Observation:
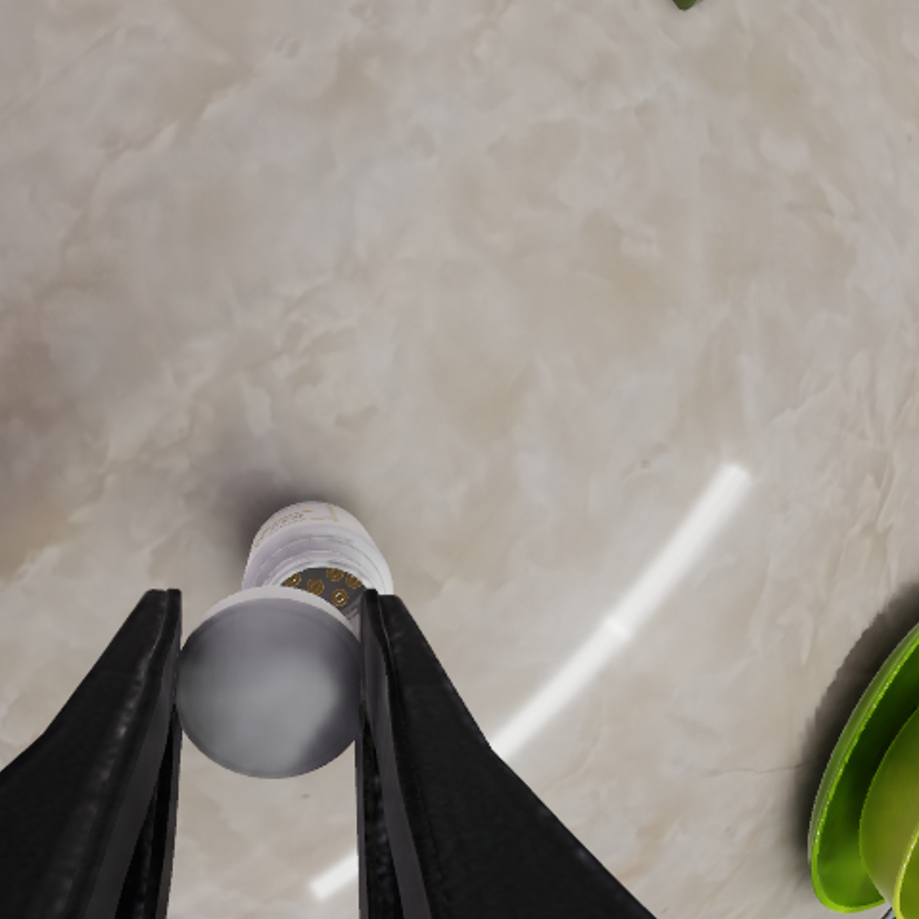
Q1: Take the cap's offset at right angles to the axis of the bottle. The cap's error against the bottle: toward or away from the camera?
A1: Toward
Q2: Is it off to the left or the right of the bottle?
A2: left
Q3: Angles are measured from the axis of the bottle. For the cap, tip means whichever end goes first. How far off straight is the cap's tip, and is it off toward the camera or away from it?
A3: 7°, away from the camera
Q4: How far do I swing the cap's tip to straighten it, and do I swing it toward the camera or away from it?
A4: 7°, toward the camera
